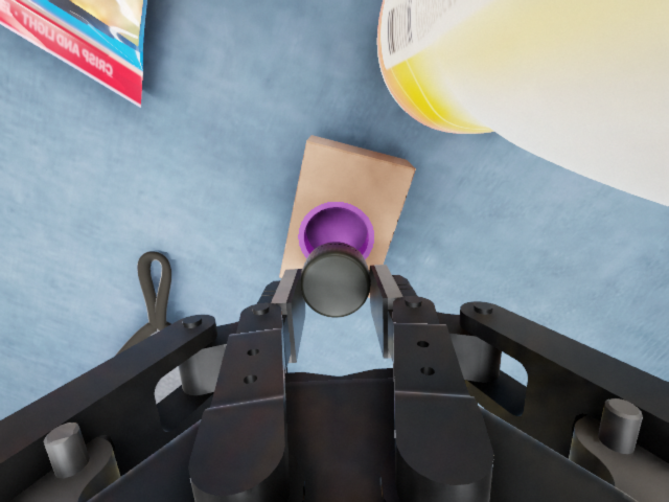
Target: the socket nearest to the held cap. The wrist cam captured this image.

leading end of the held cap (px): x=335, y=272
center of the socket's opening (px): x=336, y=238
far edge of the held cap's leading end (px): x=334, y=302
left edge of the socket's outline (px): x=303, y=236
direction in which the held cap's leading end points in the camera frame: [0.02, -0.25, 0.97]
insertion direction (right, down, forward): [0.03, -0.42, 0.91]
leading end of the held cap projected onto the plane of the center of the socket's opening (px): x=336, y=257

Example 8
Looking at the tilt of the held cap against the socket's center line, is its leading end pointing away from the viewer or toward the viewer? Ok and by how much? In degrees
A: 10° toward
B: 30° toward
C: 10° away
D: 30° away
C

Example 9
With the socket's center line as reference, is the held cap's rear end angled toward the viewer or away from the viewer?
toward

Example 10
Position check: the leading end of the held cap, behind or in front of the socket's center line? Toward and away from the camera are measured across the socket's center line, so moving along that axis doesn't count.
behind

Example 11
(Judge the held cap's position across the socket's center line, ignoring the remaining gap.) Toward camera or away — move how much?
10.1 mm toward the camera.
